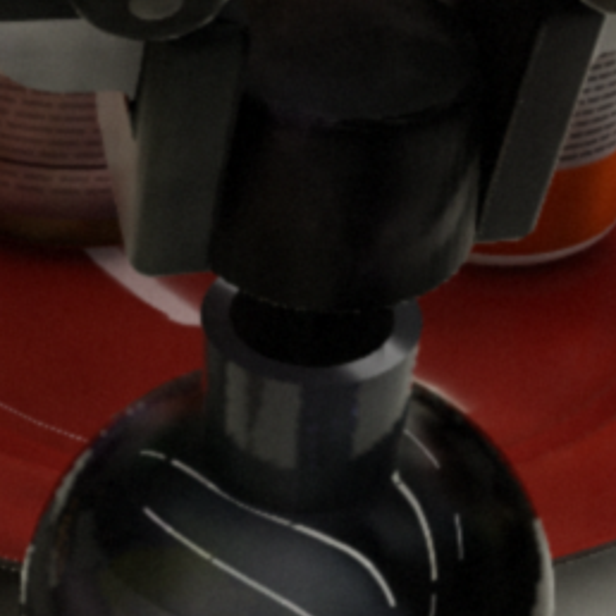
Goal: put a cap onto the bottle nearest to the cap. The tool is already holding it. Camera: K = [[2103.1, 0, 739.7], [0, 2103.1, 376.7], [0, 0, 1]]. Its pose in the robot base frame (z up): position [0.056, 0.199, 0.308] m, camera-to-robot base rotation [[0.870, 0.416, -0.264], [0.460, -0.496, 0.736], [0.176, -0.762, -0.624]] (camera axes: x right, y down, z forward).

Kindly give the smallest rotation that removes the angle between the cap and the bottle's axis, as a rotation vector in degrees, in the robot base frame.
[-2, 0, 0]

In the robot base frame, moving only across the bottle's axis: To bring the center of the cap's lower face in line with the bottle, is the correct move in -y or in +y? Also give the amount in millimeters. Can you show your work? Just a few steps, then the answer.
Move right ≈ -1.3 mm, along [0.83, 0.56, 0.00]
Move away from the camera ≈ 6.1 mm, along [-0.56, 0.83, 0.00]
y: -1.3 × 0.56 + 6.1 × 0.83 = 4.3 mm
So: 4.3 mm +y

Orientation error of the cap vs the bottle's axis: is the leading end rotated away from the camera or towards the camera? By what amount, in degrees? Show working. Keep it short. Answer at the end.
If it were straight, the cap would be seen about 54° from end-on
It's seen about 52° from end-on
Its rear end leans 54 - 52 = 2° towards the camera, so its leading end points away from the camera
So: 2° away

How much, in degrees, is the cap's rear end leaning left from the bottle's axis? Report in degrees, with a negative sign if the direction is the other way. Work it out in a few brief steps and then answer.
Leading end at [331, 225]
20 mm back along its center line: [340, 48]
If it were straight, that would be at [343, 45]
The difference has a component of 3.5 px left
At about 11.42 px/mm, that's 3.5 / 11.42 = 0.3 mm
Its rear end leans asin(0.3 / 20) = 1° that way, so its leading end points right
So: 1

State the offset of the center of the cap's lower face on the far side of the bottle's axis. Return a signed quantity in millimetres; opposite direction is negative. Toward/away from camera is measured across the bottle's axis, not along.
-6.1
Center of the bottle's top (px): [312, 314]
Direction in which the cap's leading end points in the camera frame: [-0.16, 0.75, 0.64]
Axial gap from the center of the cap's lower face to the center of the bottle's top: 15.9 mm
